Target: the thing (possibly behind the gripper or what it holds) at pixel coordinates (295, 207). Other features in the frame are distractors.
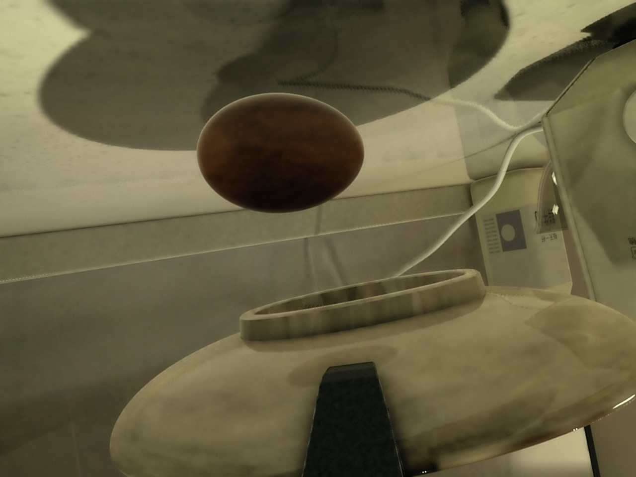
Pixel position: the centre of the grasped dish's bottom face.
(358, 290)
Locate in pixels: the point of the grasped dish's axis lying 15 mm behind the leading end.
(367, 330)
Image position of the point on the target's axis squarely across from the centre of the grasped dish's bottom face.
(312, 299)
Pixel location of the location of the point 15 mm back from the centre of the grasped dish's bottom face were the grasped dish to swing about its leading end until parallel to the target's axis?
(366, 330)
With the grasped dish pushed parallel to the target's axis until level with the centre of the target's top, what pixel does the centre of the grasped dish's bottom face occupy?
(342, 200)
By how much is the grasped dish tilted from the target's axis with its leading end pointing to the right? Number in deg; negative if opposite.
-0.9
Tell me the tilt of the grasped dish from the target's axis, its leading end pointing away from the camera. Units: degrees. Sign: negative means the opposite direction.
-0.2
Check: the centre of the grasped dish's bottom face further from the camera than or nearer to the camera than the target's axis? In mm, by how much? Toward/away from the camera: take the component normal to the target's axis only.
Hard to tell from this view: probably between 2.0 mm nearer and 12.0 mm further. I'd look again from closer, or from another side.
